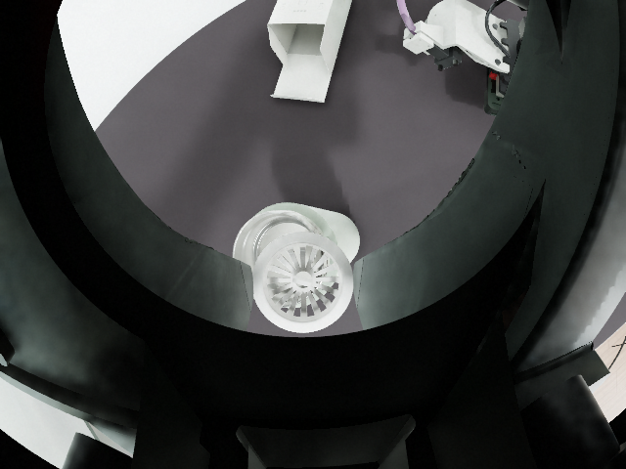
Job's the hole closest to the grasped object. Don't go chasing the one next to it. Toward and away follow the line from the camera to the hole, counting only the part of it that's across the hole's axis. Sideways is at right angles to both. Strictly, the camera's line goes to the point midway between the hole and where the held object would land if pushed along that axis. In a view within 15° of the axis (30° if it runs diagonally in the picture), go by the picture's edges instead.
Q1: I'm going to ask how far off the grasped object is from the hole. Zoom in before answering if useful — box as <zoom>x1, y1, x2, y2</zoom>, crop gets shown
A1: <zoom>200, 120, 450, 370</zoom>
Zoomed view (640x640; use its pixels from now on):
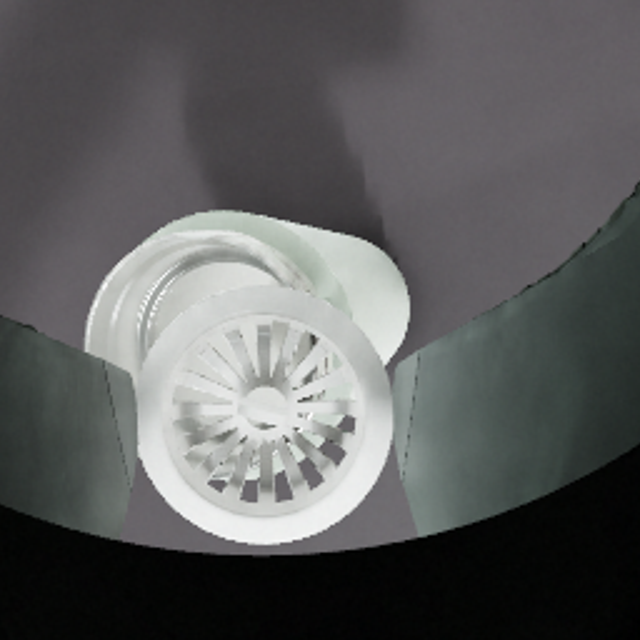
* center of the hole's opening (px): (192, 358)
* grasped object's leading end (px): (265, 407)
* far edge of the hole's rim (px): (100, 406)
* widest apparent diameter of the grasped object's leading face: 167 px
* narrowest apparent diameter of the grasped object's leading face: 163 px
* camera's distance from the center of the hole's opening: 14.3 cm
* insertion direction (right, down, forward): [0.24, -0.04, 0.97]
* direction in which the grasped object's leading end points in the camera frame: [-0.01, 0.07, 1.00]
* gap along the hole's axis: 6.6 mm
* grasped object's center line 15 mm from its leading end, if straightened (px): (240, 425)

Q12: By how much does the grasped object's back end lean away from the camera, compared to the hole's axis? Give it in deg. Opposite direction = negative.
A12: -16

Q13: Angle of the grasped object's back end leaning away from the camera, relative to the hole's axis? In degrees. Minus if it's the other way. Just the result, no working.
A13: -16

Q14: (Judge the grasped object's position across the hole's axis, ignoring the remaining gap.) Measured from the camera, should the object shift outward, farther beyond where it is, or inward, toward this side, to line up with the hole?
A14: Outward

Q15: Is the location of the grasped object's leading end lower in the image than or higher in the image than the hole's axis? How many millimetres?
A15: lower, 14.6 mm
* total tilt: 16 deg
